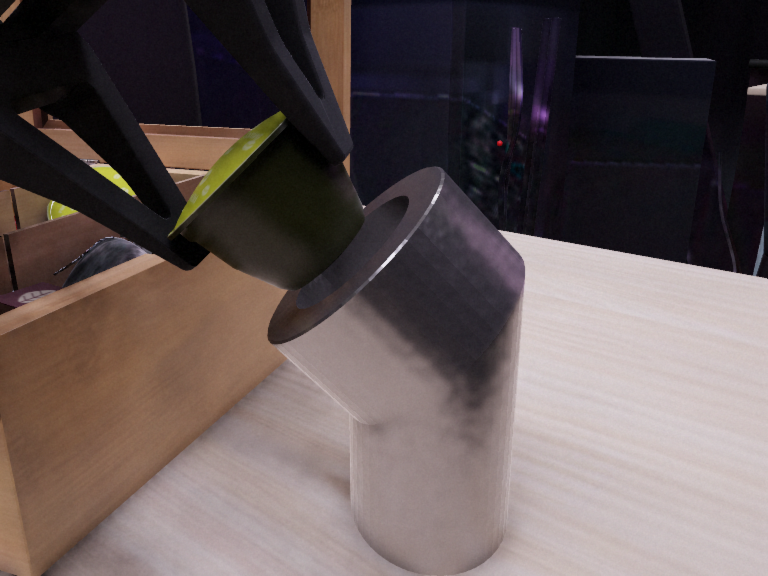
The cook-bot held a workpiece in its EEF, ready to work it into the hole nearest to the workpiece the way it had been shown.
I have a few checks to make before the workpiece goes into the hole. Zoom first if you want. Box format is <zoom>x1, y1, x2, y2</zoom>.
<zoom>150, 100, 470, 420</zoom>
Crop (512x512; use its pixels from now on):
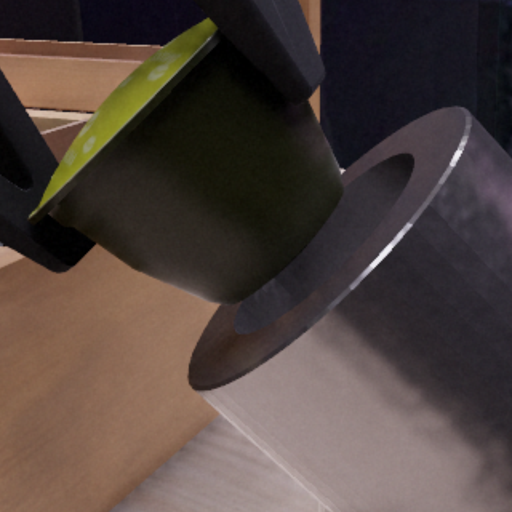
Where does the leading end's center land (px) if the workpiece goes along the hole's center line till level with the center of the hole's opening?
(308,268)
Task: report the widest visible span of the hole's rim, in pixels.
249
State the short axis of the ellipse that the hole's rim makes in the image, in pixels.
56
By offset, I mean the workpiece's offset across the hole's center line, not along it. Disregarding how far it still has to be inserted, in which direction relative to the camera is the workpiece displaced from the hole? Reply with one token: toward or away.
toward
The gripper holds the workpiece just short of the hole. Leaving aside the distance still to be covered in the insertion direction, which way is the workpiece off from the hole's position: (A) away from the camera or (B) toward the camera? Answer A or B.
B
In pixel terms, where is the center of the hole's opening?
(322,241)
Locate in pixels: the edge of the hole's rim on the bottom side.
(234,329)
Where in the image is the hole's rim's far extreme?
(303,224)
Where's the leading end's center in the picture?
(288,248)
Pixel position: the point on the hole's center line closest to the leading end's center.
(302,222)
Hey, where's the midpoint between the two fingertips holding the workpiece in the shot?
(190,178)
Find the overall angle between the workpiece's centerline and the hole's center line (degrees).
1
